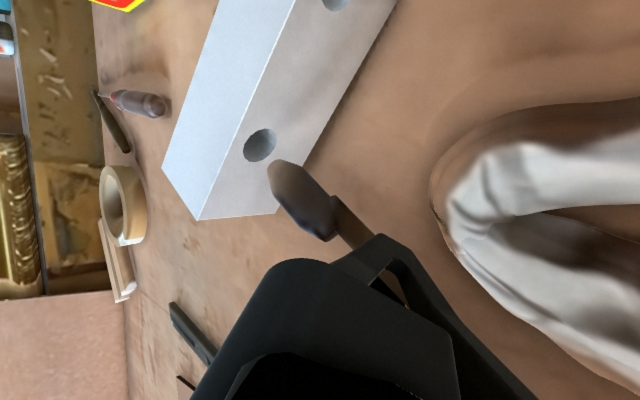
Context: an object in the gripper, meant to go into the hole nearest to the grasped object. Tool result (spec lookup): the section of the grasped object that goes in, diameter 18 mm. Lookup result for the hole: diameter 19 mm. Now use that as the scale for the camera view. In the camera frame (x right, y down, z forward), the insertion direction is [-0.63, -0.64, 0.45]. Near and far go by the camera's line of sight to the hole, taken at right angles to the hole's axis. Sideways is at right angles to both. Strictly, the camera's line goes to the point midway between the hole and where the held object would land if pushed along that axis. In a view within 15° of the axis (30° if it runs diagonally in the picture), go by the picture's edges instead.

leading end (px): (275, 167)
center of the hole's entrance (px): (260, 145)
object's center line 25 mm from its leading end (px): (309, 204)
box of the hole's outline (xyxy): [242, 128, 276, 161]
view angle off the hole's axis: 49°
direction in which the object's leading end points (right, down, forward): [-0.63, -0.66, 0.42]
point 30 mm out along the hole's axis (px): (297, 184)
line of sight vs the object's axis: 55°
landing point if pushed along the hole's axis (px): (254, 145)
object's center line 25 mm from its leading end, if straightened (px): (309, 202)

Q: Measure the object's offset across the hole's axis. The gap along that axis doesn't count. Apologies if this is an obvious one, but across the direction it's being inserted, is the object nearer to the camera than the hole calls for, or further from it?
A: nearer

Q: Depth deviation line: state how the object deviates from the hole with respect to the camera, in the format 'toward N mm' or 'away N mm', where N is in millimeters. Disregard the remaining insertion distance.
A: toward 3.1 mm

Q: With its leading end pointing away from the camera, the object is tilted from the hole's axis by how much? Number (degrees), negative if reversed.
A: -2

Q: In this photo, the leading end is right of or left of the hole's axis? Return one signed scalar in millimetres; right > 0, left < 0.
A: -1.9
